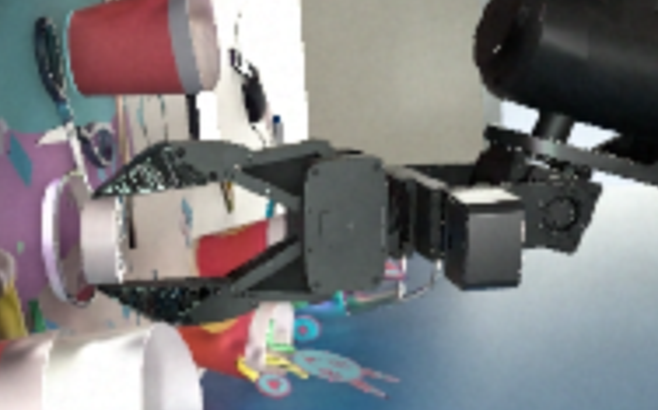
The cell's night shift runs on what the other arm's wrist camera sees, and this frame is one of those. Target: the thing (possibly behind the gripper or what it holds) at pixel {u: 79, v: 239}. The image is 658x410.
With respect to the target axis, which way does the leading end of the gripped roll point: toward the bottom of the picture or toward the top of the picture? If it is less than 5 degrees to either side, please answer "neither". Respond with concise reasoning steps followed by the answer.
Leading end at (86, 242)
20 mm back along its center line: (118, 240)
If it were straight, that would be at (117, 239)
The difference has a component of 1.0 px toward the bottom of the picture
At about 1.64 px/mm, that's 1.0 / 1.64 = 0.6 mm
Its back end leans asin(0.6 / 20) = 2° that way, so its leading end points toward the top of the picture
Answer: neither
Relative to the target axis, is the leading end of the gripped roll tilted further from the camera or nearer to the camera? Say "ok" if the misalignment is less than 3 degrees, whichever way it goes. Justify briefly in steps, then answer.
If it were straight, the gripped roll would be seen about 72° from end-on
It's seen about 83° from end-on
Its back end leans 83 - 72 = 11° further from the camera, so its leading end points nearer to the camera
Answer: Nearer
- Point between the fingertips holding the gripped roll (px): (88, 242)
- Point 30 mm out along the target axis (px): (126, 235)
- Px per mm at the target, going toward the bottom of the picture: 1.6
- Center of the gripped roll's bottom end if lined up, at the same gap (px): (88, 239)
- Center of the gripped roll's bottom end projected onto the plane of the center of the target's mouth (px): (78, 242)
